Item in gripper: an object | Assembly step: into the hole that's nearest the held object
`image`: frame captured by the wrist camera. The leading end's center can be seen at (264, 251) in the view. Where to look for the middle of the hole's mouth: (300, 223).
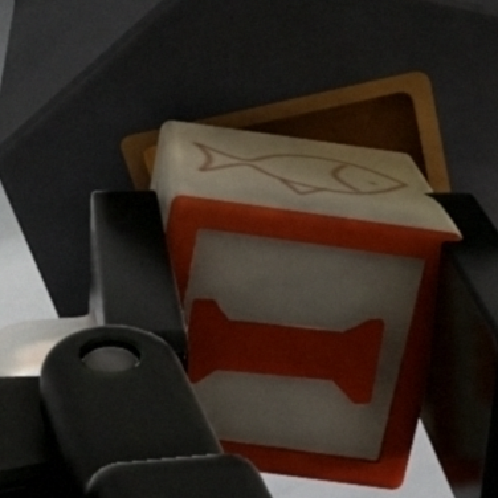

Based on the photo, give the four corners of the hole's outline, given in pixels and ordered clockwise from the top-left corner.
(138, 149), (410, 89), (453, 292), (205, 339)
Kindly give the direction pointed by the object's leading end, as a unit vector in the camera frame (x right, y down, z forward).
[0.01, -0.33, 0.94]
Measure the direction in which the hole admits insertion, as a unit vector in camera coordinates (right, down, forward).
[0.05, -0.64, 0.76]
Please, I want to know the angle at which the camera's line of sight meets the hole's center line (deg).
39 deg
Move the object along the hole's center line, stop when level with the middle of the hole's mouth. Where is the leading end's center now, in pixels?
(261, 203)
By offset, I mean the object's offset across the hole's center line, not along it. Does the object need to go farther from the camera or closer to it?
Farther from the camera, by 3.8 mm.
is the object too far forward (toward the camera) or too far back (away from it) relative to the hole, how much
too far forward, 3.8 mm
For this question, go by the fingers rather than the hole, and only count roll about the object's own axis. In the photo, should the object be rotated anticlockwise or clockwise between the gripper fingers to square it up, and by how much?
It should be rotated 7° anticlockwise between the fingers.
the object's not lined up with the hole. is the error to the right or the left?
to the left
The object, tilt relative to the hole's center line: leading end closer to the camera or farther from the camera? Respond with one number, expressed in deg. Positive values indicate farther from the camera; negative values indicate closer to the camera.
20
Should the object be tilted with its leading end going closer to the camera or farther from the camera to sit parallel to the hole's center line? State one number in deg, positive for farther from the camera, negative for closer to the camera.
-20
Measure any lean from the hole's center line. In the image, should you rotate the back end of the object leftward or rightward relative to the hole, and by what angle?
Leftward, 5°
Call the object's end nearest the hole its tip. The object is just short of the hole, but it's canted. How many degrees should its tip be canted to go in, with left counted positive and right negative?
-5°
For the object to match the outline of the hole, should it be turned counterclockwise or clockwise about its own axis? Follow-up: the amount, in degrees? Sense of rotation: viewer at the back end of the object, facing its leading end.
counterclockwise, 25 deg
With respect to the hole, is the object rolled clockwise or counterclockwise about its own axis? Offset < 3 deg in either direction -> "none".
clockwise
